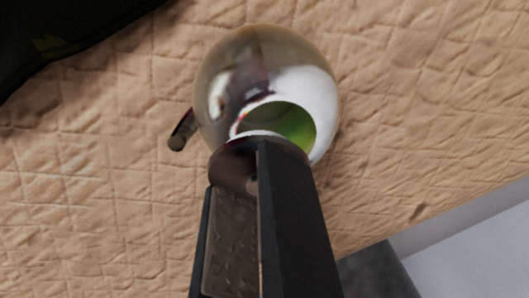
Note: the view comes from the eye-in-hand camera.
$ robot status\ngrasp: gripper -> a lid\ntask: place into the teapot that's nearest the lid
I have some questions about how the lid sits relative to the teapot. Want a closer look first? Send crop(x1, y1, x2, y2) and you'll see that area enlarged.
crop(150, 10, 360, 220)
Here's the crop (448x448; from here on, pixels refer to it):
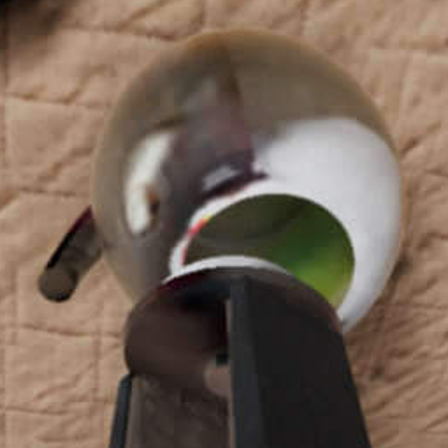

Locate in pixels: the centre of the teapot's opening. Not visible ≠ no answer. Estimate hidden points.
[269, 274]

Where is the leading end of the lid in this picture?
[231, 317]

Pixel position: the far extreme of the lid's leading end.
[247, 366]

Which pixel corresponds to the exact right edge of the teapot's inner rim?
[354, 254]

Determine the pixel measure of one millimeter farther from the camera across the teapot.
3.8

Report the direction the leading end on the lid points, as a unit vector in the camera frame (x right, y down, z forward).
[-0.04, -0.71, 0.71]

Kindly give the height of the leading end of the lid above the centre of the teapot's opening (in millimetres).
9 mm

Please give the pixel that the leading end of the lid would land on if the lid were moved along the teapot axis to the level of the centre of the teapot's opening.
[227, 295]

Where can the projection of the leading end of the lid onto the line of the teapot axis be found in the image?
[275, 295]

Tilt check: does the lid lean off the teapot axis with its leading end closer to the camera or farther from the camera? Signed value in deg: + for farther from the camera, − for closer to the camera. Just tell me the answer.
-11.8

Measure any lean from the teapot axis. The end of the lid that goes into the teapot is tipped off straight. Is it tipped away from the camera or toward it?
toward

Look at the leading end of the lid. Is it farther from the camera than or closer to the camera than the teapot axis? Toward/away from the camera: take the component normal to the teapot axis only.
farther

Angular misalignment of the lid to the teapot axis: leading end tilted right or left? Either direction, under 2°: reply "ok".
right

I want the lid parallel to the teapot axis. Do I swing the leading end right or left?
left

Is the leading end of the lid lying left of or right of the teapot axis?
left
